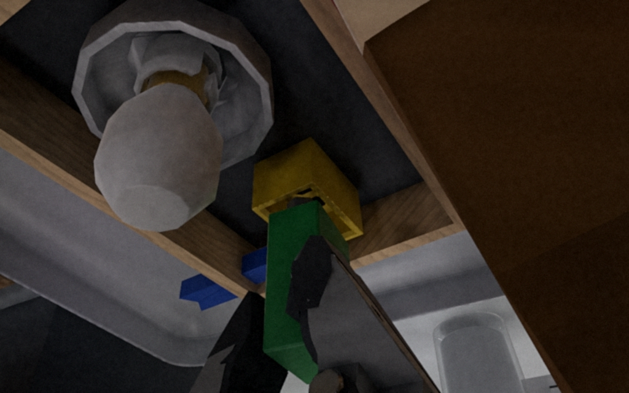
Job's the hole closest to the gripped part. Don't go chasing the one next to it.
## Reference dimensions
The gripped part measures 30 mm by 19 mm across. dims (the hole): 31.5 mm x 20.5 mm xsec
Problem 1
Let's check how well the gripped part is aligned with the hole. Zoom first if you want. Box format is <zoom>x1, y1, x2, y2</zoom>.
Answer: <zoom>110, 63, 440, 393</zoom>
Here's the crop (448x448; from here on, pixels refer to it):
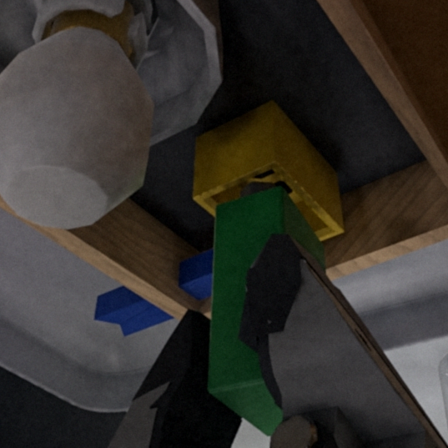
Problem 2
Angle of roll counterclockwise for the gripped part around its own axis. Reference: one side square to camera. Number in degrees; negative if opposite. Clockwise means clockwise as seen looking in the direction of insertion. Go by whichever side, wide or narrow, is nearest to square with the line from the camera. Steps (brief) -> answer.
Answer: Across its leading end, its midline runs from [252, 208] to [286, 198]
Square to the camera, that would run from [250, 204] to [287, 203]
So it's rolled about 23° counterclockwise
Answer: 23
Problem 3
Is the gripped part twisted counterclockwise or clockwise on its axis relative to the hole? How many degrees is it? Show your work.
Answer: Across its leading end, its midline runs from [252, 208] to [286, 198]
Matched to the hole, that would run from [253, 209] to [284, 197]
So it's rolled about 8° clockwise
Answer: 8 degrees clockwise
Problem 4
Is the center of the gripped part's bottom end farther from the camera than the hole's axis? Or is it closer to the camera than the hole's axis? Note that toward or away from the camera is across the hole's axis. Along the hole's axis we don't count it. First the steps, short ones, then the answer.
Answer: Leading end at [269, 203], hole at [271, 216]
Gap along the axis ≈ 3.1 mm
Pushed straight in, it lands at [268, 194]
Its miss has a component of 21.6 px closer to the camera
Scale that way ≈ 2.23 px/mm
Offset = 21.6 / 2.23 = 9.7 mm
Answer: Closer
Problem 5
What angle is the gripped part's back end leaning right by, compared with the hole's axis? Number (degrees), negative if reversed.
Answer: -1
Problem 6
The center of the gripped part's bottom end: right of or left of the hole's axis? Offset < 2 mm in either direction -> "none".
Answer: none
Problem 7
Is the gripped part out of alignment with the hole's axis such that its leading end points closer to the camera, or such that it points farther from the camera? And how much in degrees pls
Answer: 0 degrees
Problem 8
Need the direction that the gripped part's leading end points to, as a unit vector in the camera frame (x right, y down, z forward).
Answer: [-0.03, -0.77, 0.64]
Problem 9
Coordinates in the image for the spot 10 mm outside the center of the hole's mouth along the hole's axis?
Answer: [272, 245]
